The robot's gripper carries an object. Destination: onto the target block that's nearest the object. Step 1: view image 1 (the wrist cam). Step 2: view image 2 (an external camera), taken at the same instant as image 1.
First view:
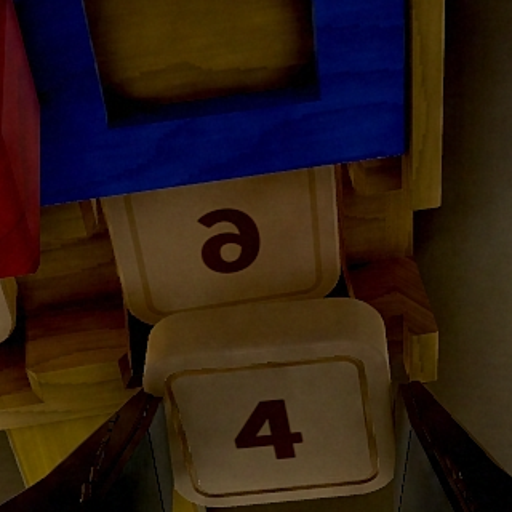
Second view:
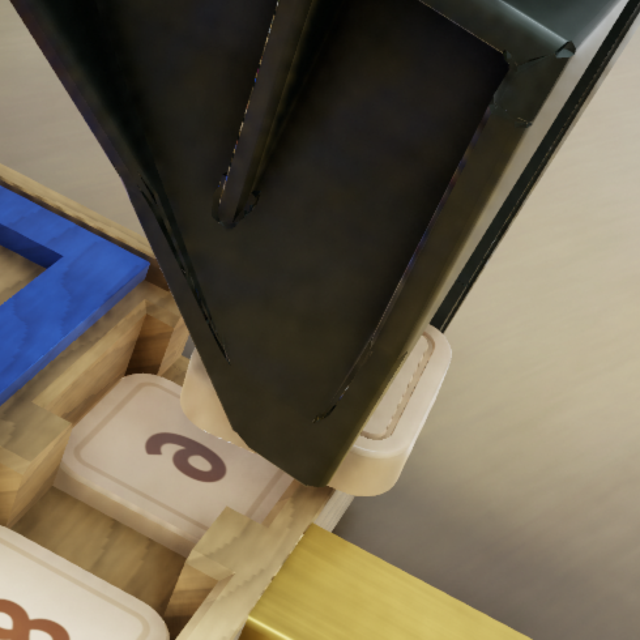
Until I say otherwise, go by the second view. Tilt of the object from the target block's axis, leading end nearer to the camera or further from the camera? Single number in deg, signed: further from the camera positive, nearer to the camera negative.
8.2
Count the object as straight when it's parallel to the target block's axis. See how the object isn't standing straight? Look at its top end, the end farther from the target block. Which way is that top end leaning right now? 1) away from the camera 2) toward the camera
2
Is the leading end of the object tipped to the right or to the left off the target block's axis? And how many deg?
right, 3.5 degrees
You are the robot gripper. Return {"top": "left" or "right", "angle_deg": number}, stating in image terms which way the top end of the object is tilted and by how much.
{"top": "left", "angle_deg": 3.5}
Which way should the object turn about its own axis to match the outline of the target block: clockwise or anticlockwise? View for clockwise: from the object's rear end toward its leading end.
clockwise
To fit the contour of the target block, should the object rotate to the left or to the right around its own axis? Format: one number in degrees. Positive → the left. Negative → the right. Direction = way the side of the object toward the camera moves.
3.3
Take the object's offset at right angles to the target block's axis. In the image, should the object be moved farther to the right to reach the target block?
No
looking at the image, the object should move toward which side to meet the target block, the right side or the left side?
the left side
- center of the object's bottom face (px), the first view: (276, 383)
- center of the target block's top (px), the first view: (228, 240)
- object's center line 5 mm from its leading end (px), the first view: (276, 414)
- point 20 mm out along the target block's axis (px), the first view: (247, 357)
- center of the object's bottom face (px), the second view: (311, 396)
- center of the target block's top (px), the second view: (185, 456)
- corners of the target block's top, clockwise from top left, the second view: (37, 456), (136, 359), (320, 456), (242, 565)
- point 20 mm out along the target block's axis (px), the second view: (234, 330)
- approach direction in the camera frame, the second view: [-0.34, 0.82, 0.47]
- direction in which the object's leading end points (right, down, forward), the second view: [-0.25, 0.77, 0.59]
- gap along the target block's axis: 14.6 mm
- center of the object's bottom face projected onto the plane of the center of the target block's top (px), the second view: (273, 486)
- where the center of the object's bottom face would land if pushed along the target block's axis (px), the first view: (261, 300)
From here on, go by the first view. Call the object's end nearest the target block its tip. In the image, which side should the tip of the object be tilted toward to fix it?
Left
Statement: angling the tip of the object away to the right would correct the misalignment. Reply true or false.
false
